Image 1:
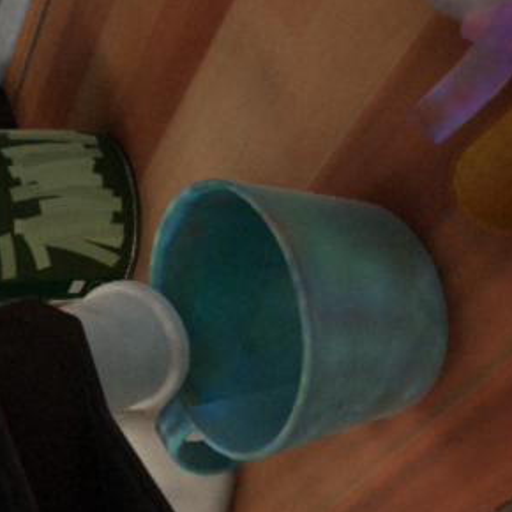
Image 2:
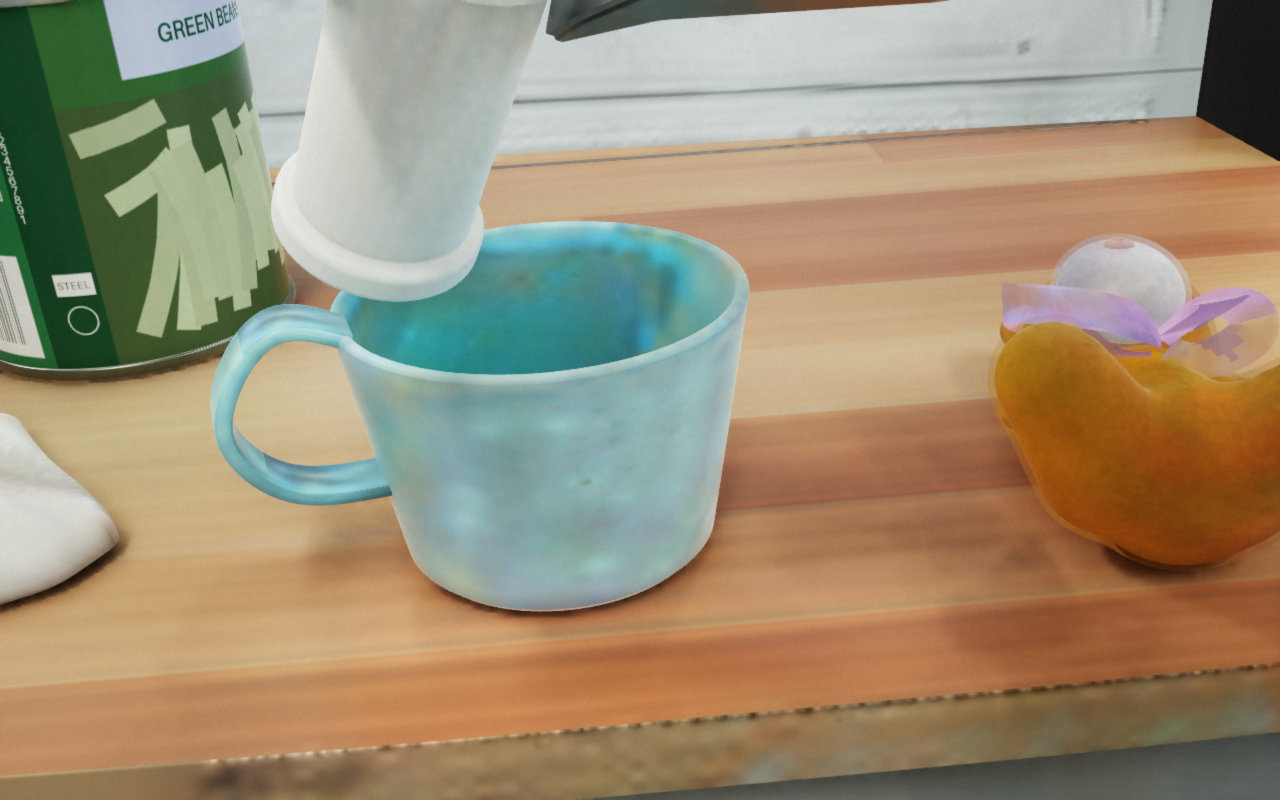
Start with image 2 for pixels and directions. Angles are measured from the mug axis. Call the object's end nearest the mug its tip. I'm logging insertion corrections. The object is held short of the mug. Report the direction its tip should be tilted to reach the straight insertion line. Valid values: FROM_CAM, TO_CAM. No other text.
TO_CAM
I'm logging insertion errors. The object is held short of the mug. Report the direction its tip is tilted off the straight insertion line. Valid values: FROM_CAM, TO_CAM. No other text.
FROM_CAM
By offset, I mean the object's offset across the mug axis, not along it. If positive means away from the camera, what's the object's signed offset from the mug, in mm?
+10.1 mm
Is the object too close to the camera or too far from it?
Too far
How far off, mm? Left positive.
21.8 mm
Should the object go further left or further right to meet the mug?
right
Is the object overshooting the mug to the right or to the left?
left
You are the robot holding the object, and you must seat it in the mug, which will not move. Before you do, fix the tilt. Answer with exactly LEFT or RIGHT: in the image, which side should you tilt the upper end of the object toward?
LEFT
